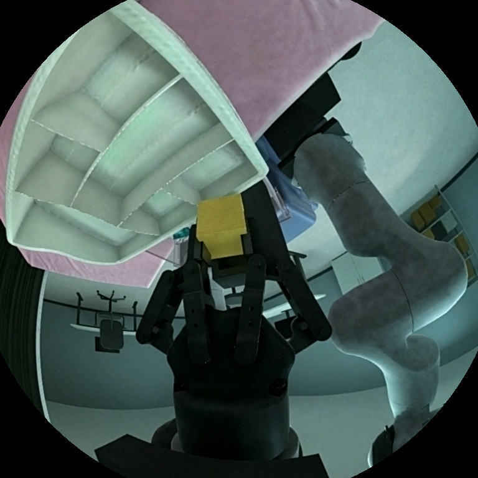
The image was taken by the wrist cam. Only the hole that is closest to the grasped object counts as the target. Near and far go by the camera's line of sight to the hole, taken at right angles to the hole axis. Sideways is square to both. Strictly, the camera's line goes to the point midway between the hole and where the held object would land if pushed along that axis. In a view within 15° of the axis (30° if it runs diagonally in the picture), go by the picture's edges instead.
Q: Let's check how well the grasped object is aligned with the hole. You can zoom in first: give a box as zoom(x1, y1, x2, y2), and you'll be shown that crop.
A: zoom(170, 190, 270, 290)
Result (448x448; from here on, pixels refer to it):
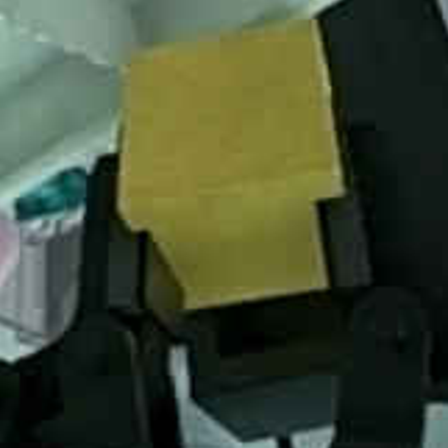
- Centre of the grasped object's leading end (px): (263,220)
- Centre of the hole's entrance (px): (290,264)
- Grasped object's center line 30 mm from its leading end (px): (228,125)
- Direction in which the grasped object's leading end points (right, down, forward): [0.15, 0.54, 0.83]
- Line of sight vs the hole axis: 30°
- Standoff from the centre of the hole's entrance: 20.0 mm
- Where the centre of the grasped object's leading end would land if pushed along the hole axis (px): (287,264)
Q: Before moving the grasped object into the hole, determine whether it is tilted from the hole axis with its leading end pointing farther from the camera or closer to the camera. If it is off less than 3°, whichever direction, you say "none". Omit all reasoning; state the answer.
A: none
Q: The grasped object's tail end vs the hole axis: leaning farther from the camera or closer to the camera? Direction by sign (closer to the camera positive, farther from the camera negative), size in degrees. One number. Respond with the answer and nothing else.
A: -2
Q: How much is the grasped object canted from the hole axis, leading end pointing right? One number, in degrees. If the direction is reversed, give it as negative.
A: -5
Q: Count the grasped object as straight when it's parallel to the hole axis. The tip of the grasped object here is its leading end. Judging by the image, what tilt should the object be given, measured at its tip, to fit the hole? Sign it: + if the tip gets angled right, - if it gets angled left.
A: 5°
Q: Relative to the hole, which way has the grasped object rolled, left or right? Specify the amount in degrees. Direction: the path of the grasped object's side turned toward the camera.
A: Left, 2°
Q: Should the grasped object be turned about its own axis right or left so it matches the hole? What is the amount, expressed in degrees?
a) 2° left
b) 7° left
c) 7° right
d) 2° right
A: d
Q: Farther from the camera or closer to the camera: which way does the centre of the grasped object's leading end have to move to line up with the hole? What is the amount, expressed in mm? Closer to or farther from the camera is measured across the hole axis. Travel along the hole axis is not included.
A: Closer, 0.4 mm
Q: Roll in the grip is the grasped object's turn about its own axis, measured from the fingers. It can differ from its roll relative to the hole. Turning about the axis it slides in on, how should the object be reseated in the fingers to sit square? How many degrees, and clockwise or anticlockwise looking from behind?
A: 4 degrees clockwise
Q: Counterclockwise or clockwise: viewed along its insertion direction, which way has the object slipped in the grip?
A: It has slipped counterclockwise in the grip.
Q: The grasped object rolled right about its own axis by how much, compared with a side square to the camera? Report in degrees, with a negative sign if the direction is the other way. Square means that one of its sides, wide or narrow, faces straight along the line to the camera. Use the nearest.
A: -13
